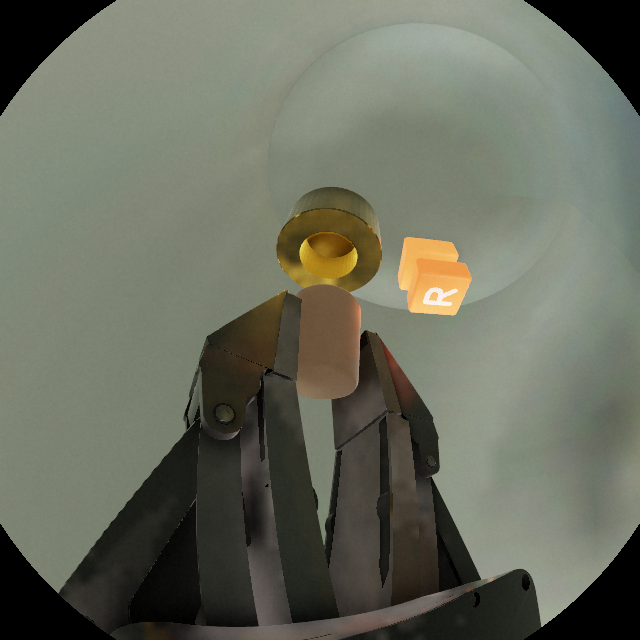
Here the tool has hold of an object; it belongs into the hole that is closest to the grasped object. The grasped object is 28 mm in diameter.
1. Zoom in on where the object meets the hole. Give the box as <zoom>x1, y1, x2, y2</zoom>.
<zoom>230, 180, 470, 420</zoom>
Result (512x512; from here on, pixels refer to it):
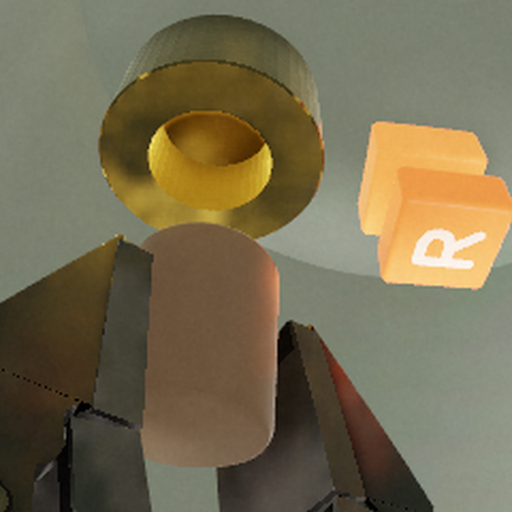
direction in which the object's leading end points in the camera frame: [0.12, -0.76, 0.64]
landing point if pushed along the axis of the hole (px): x=220, y=165
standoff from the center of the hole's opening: 35 mm
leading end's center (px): x=204, y=272
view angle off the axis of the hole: 36°
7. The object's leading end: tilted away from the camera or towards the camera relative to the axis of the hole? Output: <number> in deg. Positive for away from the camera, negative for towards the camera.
-1
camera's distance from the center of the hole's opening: 13.1 cm
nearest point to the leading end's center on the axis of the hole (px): x=190, y=270
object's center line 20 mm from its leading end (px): x=191, y=361
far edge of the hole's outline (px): x=202, y=209
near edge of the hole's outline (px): x=217, y=111
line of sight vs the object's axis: 48°
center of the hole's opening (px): x=209, y=163
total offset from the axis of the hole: 3 mm
